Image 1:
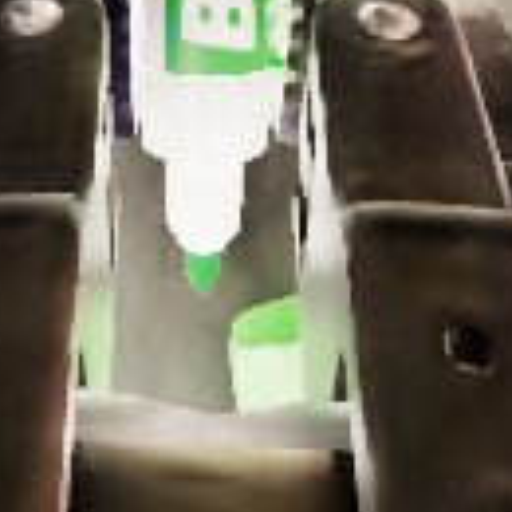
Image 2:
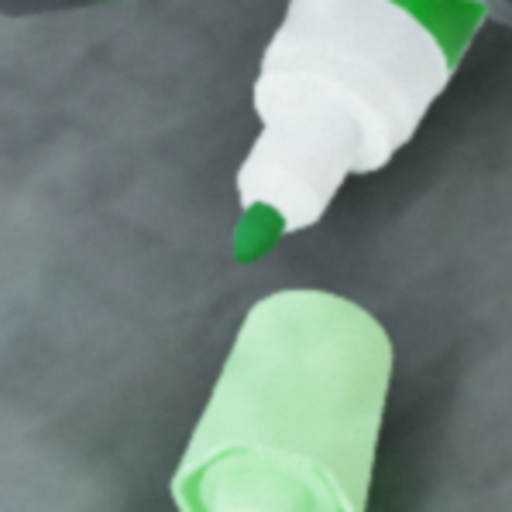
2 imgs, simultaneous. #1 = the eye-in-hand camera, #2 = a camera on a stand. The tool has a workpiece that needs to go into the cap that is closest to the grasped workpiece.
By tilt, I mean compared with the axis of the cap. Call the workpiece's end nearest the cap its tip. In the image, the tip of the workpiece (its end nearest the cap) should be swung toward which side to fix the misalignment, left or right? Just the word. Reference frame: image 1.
right

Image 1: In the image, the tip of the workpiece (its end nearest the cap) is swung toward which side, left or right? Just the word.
left

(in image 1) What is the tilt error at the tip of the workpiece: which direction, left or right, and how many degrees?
Left, 12°

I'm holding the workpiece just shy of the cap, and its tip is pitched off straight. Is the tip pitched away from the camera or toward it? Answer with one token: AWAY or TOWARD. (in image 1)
AWAY

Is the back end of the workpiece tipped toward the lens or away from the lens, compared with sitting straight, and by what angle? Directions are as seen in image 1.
Toward the lens, 9°

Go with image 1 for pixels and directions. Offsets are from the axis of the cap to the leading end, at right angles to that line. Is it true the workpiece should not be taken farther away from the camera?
No

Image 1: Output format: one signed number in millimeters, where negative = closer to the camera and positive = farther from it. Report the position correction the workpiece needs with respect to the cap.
3

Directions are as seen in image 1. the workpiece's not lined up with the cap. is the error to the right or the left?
to the left

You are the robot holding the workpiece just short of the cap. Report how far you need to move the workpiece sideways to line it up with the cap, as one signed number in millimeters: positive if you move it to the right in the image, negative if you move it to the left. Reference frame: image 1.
+9 mm
